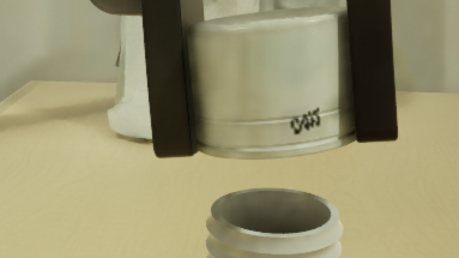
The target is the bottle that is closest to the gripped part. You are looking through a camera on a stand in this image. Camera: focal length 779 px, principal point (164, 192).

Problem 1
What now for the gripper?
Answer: Swing the gripped part's rear end 7 deg to the right and 4 deg toward the viewer, pivoting on its leading end. Move the gripped part 3.3 mm toward the viewer. Then slide it straight on.

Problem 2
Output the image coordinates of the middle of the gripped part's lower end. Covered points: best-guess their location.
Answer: (278, 138)

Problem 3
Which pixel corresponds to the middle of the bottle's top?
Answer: (274, 210)

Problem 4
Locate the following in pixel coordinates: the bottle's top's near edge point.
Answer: (273, 237)

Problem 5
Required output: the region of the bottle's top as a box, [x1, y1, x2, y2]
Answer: [210, 187, 340, 237]

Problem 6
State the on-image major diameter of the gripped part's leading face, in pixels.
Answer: 169

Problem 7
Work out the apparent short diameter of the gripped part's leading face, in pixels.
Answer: 37

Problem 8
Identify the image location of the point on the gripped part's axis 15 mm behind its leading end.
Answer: (271, 60)

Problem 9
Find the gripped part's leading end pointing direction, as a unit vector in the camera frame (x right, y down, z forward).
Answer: [0.12, 0.95, 0.27]

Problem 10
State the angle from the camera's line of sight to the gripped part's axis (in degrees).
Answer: 77

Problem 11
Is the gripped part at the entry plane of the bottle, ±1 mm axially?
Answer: no

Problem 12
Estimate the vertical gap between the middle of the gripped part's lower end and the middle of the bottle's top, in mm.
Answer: 13.7

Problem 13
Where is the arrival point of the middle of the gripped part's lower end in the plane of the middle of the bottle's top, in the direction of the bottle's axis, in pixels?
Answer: (275, 204)

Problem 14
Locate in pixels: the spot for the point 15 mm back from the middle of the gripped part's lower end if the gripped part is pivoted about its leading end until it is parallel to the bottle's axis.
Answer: (281, 61)

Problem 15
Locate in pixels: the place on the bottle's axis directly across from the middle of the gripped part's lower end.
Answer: (277, 143)
